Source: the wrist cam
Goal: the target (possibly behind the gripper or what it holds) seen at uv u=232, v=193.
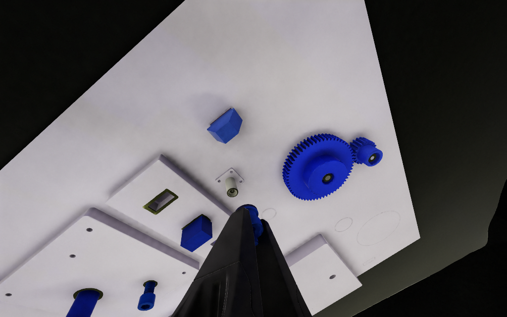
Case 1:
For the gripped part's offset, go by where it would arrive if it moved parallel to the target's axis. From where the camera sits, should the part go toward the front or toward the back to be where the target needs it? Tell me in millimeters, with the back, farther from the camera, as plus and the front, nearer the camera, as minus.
+3.5 mm
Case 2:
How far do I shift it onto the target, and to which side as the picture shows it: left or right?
5.4 mm to the left
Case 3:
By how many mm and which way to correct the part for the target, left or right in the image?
5.4 mm left
